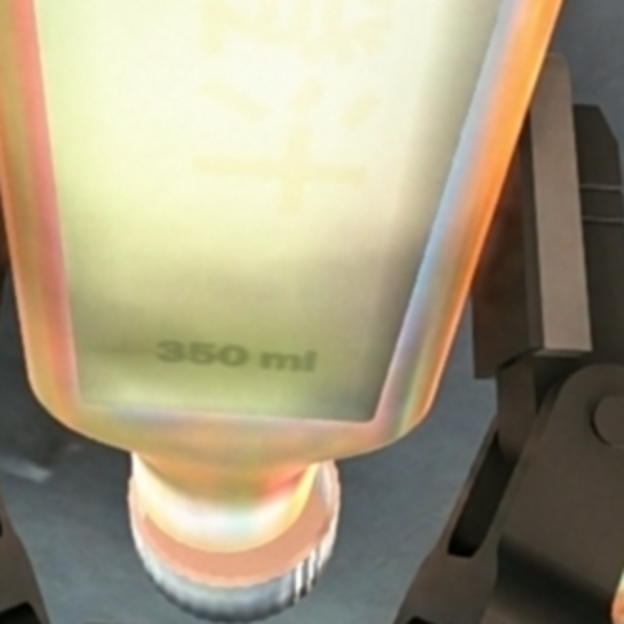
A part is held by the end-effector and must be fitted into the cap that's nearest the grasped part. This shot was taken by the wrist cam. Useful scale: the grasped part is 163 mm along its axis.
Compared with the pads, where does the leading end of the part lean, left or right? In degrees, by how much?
0°
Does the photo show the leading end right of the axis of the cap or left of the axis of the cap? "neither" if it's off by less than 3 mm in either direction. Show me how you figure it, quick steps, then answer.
Leading end at [224, 468], cap at [234, 483]
Gap along the axis ≈ 5.6 mm
Pushed straight in, it lands at [224, 484]
Its miss has a component of 9.7 px left
Scale that way ≈ 5.22 px/mm
Offset = 9.7 / 5.22 = 1.9 mm
So: neither
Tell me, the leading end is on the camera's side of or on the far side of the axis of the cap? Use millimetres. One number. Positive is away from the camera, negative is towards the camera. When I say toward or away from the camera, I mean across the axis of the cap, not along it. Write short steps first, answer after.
Leading end at [224, 468], cap at [234, 483]
Gap along the axis ≈ 5.6 mm
Pushed straight in, it lands at [224, 484]
Its miss has a component of 0.3 px towards the camera
Scale that way ≈ 4.69 px/mm
Offset = 0.3 / 4.69 = 0.1 mm
So: -0.1
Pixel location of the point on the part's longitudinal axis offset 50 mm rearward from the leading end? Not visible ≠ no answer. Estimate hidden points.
[239, 287]
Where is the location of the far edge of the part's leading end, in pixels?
[222, 395]
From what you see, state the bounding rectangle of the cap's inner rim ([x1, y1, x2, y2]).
[136, 403, 329, 577]
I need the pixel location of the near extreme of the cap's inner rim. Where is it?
[236, 579]
